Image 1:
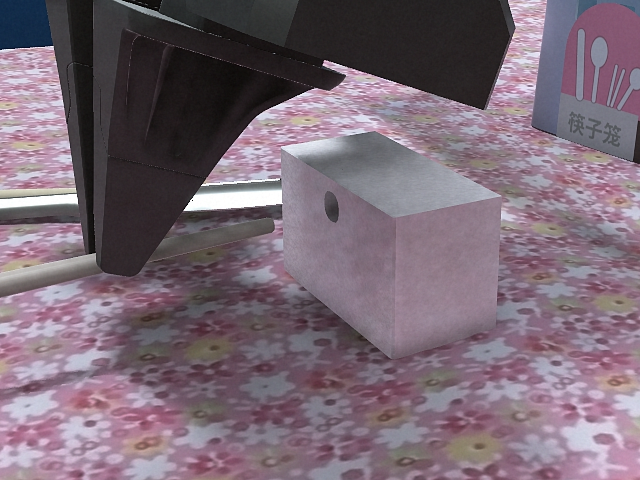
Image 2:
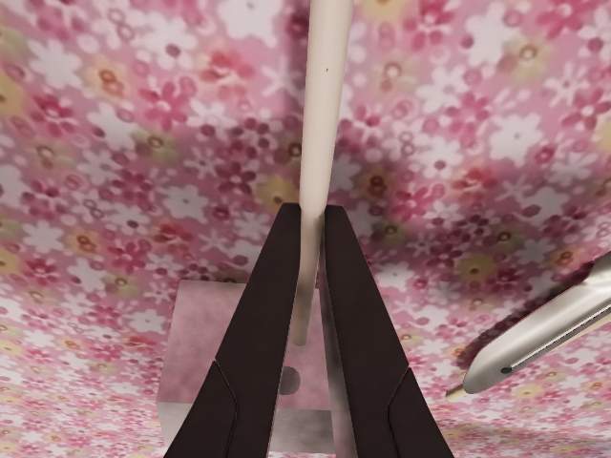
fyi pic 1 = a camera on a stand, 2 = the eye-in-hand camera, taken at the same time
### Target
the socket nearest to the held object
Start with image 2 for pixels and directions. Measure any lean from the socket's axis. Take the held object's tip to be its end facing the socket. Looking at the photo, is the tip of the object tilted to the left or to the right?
To the right.
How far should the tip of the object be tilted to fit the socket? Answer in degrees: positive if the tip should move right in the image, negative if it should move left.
-3°
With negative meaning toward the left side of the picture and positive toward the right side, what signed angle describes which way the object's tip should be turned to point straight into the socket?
-3°
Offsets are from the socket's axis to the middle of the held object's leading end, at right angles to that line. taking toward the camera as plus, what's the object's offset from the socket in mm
-3.2 mm
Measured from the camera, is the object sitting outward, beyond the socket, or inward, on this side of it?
Outward
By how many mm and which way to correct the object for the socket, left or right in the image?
1.8 mm left
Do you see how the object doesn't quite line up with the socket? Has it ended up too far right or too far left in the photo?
It's ended up too far right.
